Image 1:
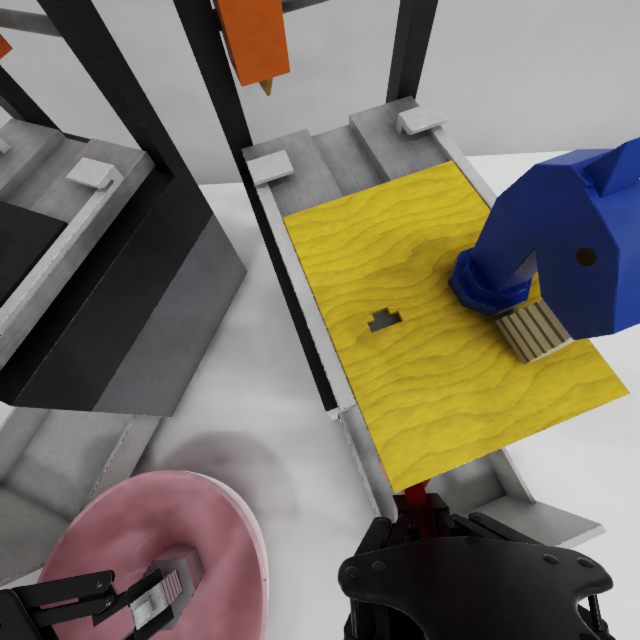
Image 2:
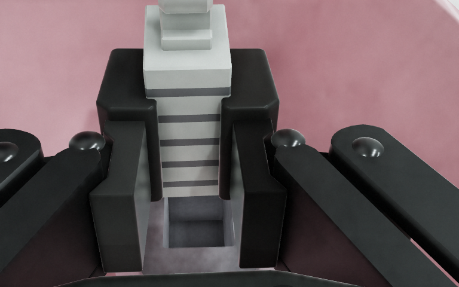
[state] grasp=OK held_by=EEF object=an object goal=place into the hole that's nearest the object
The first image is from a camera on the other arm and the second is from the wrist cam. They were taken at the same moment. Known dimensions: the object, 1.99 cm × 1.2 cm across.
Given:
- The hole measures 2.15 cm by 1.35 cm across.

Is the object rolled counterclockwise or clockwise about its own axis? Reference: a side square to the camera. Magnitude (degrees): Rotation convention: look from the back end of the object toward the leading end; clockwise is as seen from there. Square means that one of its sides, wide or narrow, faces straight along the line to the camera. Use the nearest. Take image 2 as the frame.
1° counterclockwise
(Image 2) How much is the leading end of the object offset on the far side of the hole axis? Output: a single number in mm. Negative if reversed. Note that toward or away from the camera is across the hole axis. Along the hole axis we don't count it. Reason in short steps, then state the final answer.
Leading end at (189, 151), hole at (197, 200)
Gap along the axis ≈ 12.5 mm
Pushed straight in, it lands at (189, 191)
Its miss has a component of 9.0 px away from the camera
Scale that way ≈ 3.99 px/mm
Offset = 9.0 / 3.99 = 2.3 mm
So: 2.3
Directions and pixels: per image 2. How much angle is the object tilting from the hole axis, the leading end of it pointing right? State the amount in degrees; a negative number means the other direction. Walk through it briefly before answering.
Leading end at (189, 151)
30 mm back along its center line: (186, 22)
If it were straight, that would be at (188, 13)
The difference has a component of 2.7 px left
At about 7.11 px/mm, that's 2.7 / 7.11 = 0.4 mm
Its back end leans asin(0.4 / 30) = 1° that way, so its leading end points right
So: 1
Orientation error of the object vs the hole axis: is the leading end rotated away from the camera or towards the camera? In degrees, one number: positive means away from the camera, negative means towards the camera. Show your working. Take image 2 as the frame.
Leading end at (189, 151)
30 mm back along its center line: (186, 22)
If it were straight, that would be at (188, 13)
The difference has a component of 8.5 px towards the camera
At about 4.1 px/mm, that's 8.5 / 4.1 = 2.1 mm
Its back end leans asin(2.1 / 30) = 4° that way, so its leading end points away from the camera
So: 4
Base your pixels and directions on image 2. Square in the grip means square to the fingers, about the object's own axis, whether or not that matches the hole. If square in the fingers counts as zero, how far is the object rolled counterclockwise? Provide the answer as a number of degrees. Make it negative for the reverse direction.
1
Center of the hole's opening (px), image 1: (162, 593)
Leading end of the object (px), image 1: (161, 592)
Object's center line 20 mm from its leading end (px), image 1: (152, 601)
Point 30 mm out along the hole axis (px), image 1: (152, 606)
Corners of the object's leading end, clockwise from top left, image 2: (157, 112), (218, 110), (225, 195), (156, 198)
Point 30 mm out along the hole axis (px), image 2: (199, 90)
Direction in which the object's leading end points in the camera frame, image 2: [-0.05, 0.61, 0.79]
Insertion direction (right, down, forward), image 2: [-0.06, 0.67, 0.74]
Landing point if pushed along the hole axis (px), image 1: (165, 588)
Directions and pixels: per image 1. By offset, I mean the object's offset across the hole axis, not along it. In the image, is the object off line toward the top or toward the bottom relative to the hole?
Toward the top
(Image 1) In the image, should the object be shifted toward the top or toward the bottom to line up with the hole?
Toward the bottom
